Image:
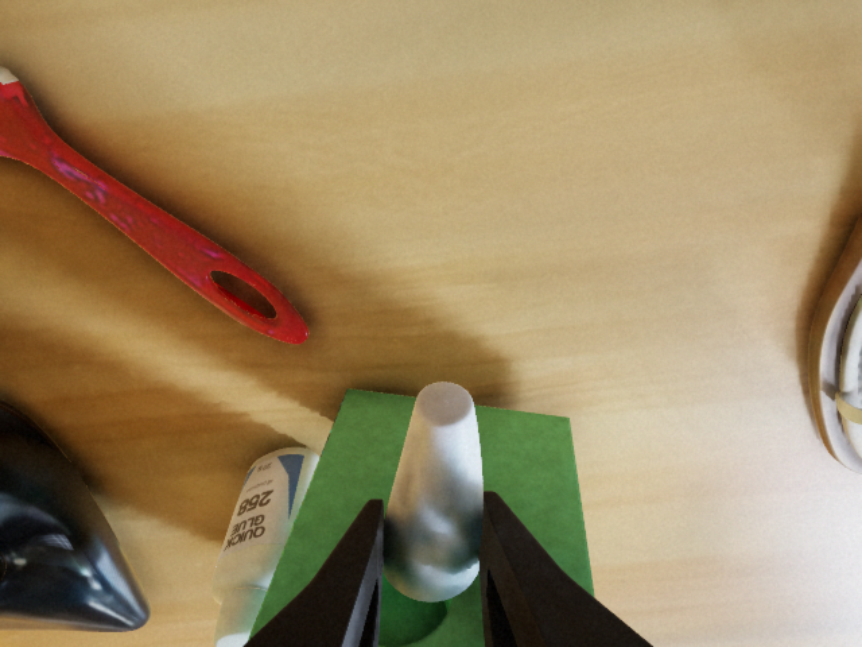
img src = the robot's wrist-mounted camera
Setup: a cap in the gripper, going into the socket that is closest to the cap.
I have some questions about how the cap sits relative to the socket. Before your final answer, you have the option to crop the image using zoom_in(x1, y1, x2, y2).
zoom_in(220, 207, 660, 647)
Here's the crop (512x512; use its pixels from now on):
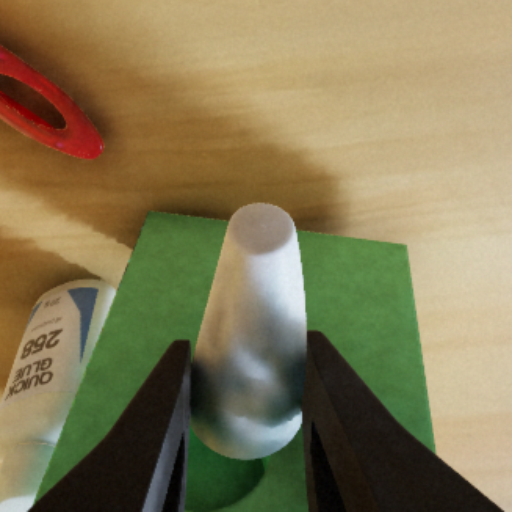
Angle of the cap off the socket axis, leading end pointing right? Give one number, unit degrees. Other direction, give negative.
+1
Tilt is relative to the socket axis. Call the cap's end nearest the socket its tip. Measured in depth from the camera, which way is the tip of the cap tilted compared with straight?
Away from the camera
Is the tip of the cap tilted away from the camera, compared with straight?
Yes
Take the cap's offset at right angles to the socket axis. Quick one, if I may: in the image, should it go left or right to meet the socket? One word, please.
left
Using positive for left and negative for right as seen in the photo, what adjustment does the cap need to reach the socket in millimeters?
+8 mm
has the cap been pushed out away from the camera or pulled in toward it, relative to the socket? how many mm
pulled in toward the camera, 1 mm
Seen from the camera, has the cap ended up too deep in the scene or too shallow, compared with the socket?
Too shallow
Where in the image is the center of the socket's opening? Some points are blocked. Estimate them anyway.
[202, 442]
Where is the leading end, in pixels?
[244, 400]
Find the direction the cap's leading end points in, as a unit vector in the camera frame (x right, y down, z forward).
[-0.04, 0.71, 0.71]
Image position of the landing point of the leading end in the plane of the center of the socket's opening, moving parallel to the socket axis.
[239, 448]
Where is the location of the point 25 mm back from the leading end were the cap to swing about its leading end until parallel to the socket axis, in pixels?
[253, 314]
